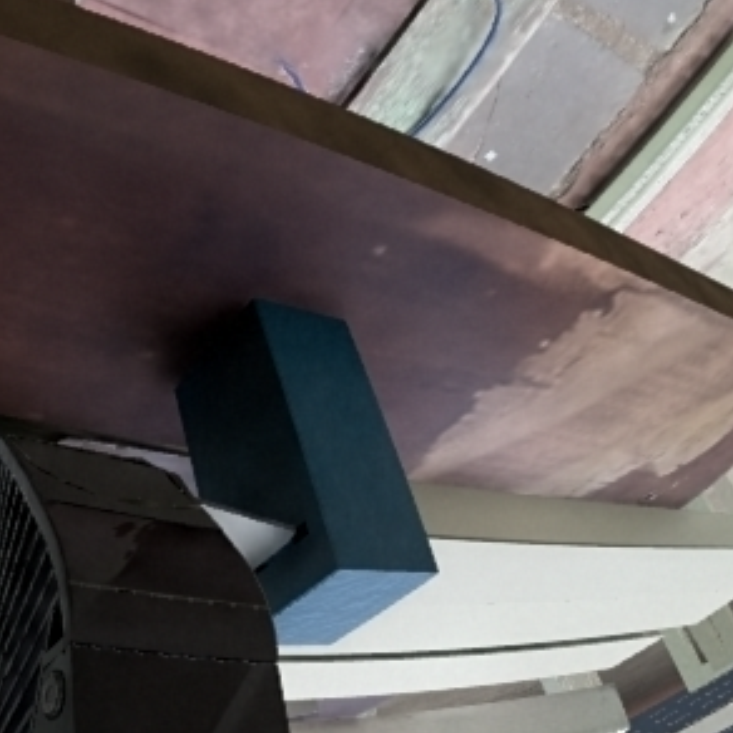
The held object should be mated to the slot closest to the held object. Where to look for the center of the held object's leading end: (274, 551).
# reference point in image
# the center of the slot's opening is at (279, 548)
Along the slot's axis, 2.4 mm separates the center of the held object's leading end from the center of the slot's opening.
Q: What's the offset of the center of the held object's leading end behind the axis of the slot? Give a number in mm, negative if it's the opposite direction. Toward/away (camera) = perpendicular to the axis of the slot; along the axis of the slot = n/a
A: -1.7

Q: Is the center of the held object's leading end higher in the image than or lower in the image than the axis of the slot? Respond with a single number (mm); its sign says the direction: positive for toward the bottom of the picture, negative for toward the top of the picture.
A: +0.4

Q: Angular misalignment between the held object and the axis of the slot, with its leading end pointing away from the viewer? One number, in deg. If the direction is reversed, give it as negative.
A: -8.7

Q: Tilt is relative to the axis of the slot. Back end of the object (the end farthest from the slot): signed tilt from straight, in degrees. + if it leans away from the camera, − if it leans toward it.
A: 8.7°

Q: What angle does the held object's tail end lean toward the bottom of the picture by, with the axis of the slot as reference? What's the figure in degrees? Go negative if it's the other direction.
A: -9.6

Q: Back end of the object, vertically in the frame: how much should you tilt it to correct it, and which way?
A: 9.6°, down
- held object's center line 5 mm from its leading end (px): (249, 544)
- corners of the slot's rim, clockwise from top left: (252, 562), (305, 520), (308, 533), (255, 575)
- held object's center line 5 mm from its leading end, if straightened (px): (251, 549)
